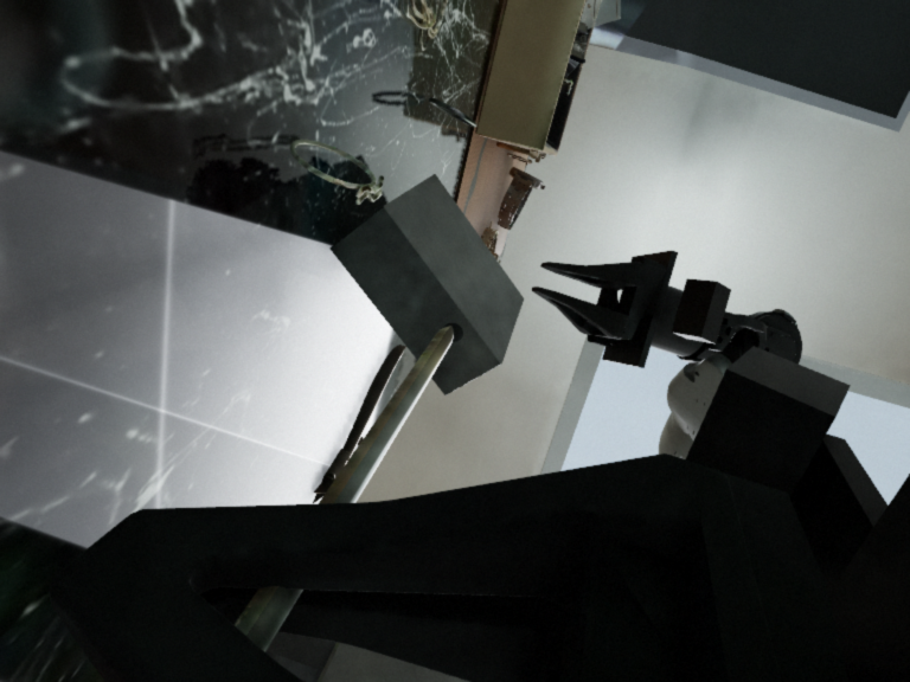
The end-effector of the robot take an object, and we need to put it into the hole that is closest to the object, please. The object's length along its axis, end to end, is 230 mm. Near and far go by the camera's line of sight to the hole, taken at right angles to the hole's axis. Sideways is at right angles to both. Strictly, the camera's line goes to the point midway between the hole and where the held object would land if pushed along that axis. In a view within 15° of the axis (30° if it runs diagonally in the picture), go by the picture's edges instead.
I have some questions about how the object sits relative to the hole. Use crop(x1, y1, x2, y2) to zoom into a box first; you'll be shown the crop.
crop(380, 270, 500, 390)
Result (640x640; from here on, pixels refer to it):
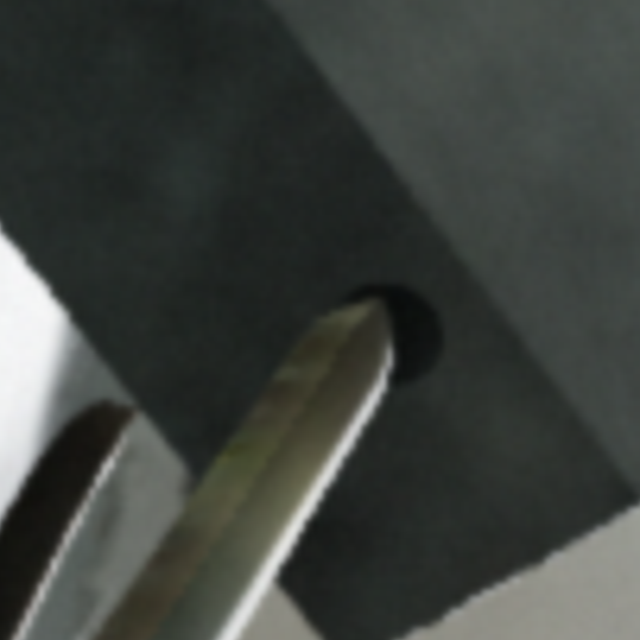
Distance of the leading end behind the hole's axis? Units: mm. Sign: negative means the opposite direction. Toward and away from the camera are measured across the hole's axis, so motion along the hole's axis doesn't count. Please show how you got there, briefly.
Leading end at (377, 307), hole at (387, 334)
Gap along the axis ≈ 4.9 mm
Pushed straight in, it lands at (397, 272)
Its miss has a component of 58.8 px toward the viewer
Scale that way ≈ 16.09 px/mm
Offset = 58.8 / 16.09 = 3.7 mm
So: -3.7
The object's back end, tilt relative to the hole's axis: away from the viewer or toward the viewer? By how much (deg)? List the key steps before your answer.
Leading end at (377, 307)
30 mm back along its center line: (233, 542)
If it were straight, that would be at (223, 570)
The difference has a component of 28.1 px toward the viewer
At about 18.76 px/mm, that's 28.1 / 18.76 = 1.5 mm
Its back end leans asin(1.5 / 30) = 3° that way, so its leading end points away from the viewer
So: toward, 3°
